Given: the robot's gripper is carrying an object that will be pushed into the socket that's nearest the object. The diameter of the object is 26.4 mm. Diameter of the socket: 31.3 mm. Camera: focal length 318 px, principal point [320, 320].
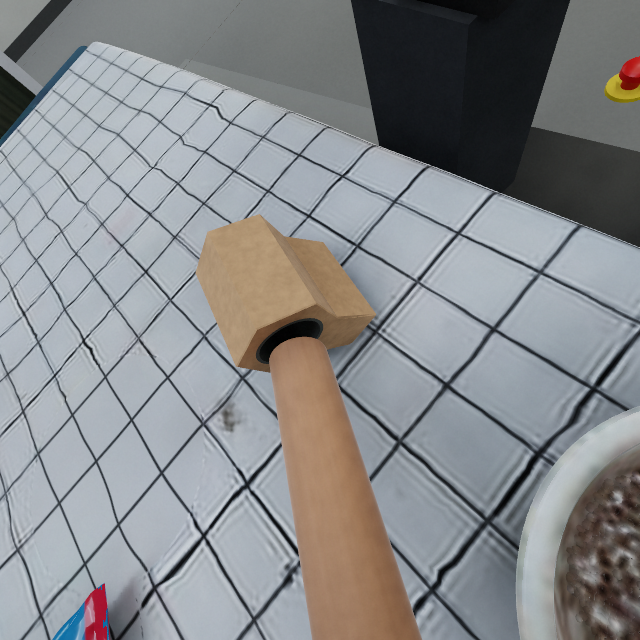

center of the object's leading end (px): [298, 356]
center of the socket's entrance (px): [290, 342]
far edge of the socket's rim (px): [297, 353]
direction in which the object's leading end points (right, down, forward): [-0.23, -0.68, 0.69]
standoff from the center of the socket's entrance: 9 mm
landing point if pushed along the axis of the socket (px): [289, 340]
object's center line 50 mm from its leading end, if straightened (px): [356, 462]
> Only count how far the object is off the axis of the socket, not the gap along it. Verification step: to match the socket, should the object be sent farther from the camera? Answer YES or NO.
YES
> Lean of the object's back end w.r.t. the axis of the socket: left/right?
left
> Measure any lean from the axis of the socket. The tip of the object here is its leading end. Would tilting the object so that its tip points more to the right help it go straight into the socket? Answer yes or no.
no
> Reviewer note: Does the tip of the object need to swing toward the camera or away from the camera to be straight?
The tip needs to swing 16.9° toward the camera.
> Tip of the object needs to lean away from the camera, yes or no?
No
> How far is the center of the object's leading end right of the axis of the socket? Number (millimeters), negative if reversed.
0
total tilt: 20.5°
